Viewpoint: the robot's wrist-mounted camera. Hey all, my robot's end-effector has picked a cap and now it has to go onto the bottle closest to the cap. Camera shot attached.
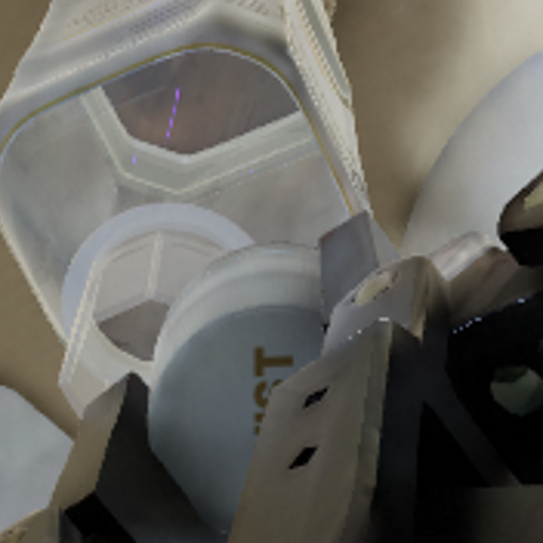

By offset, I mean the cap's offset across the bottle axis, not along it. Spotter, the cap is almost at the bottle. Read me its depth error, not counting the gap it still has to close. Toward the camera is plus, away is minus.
+7 mm
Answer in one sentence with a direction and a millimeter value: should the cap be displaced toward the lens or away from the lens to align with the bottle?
It should be displaced 7 mm away from the lens.
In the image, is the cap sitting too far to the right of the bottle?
Yes
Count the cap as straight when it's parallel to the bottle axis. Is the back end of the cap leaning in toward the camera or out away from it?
toward
